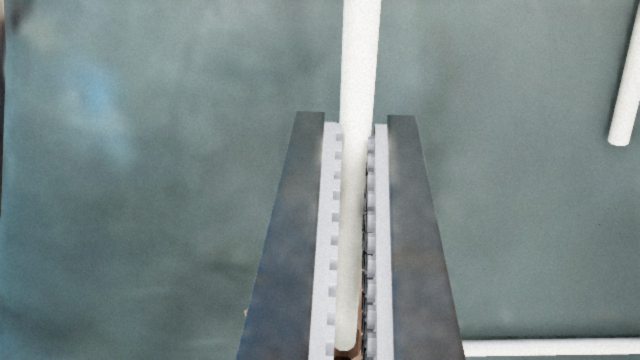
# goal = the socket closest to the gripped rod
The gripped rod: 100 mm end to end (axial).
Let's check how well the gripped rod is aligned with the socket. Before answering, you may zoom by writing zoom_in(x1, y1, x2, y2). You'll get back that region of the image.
zoom_in(270, 220, 410, 360)
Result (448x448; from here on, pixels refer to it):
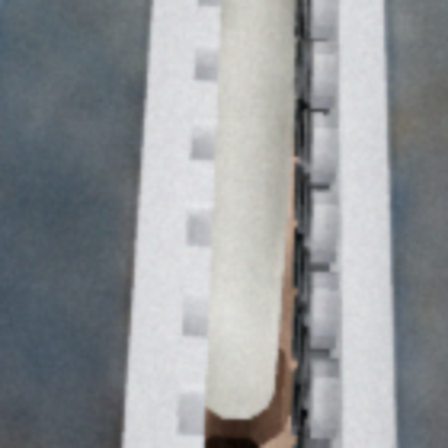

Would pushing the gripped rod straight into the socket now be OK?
No. Swing the gripped rod's tail end 16° toward the camera, pivoting on its leading end. Then slide it straight in.

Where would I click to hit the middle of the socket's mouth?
(229, 388)

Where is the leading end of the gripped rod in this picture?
(235, 388)

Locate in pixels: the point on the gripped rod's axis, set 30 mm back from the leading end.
(252, 80)

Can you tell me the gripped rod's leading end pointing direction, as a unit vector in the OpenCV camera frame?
[-0.01, 0.78, 0.63]

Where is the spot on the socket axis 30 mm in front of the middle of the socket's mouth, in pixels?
(229, 194)

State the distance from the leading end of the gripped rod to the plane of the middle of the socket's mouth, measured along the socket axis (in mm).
0.8 mm

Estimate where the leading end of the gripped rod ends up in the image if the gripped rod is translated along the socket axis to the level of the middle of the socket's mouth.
(235, 392)
